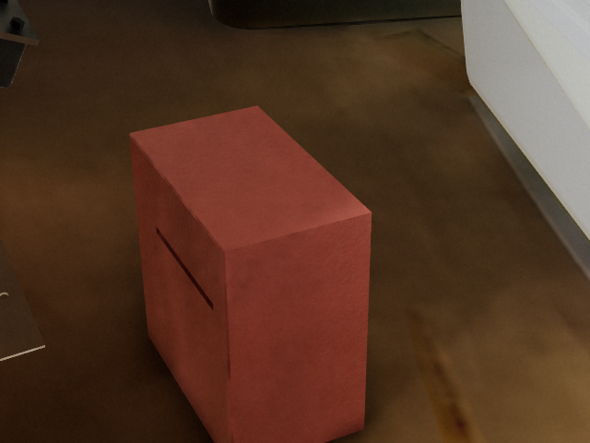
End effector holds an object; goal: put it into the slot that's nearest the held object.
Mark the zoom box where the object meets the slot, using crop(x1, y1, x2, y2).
crop(0, 83, 360, 443)
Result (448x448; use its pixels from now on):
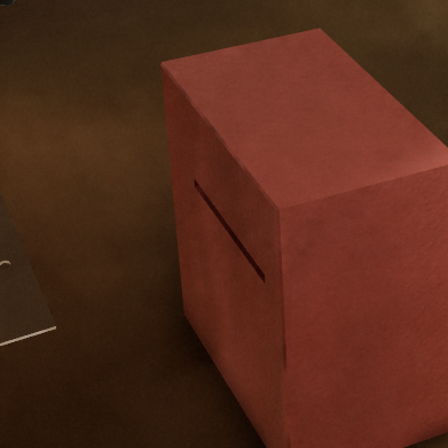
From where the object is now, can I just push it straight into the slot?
Not yet. Twist the object 17 deg anticlockwise, as seen from its back end. Move the object 5.7 mm toward the bottom of the picture and 40.2 mm toward the viewer. Then guide it straight in.
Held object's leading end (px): (28, 259)
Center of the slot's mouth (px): (227, 228)
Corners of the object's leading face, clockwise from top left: (1, 195), (56, 326), (56, 328), (2, 197)
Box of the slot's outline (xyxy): [193, 178, 265, 284]
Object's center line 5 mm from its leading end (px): (10, 264)
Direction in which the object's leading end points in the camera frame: [0.89, -0.26, 0.38]
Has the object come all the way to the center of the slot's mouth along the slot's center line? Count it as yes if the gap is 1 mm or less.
No
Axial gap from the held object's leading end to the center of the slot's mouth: 46.8 mm
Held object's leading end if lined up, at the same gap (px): (54, 274)
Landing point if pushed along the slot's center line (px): (186, 218)
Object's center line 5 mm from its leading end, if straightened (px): (10, 264)
